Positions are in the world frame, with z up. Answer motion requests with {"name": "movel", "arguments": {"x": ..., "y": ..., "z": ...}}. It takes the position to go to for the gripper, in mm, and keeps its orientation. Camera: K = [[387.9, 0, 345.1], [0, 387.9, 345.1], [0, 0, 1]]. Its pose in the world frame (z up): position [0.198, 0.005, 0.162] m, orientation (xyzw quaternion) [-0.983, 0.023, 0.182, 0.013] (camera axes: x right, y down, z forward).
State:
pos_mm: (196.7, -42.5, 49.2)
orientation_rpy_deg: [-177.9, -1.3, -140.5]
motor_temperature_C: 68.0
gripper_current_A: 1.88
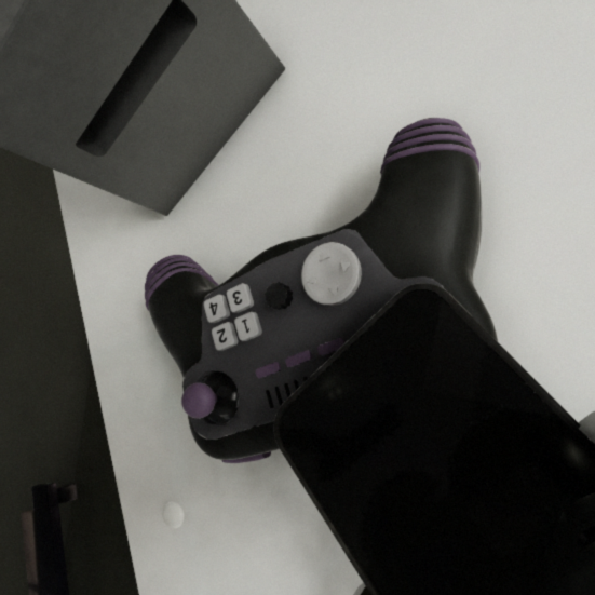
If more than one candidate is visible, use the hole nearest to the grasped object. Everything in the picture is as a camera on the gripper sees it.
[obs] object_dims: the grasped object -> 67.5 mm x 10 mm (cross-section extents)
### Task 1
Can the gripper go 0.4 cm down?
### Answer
{"name": "movel", "arguments": {"x": 196.7, "y": -42.5, "z": 45.2}}
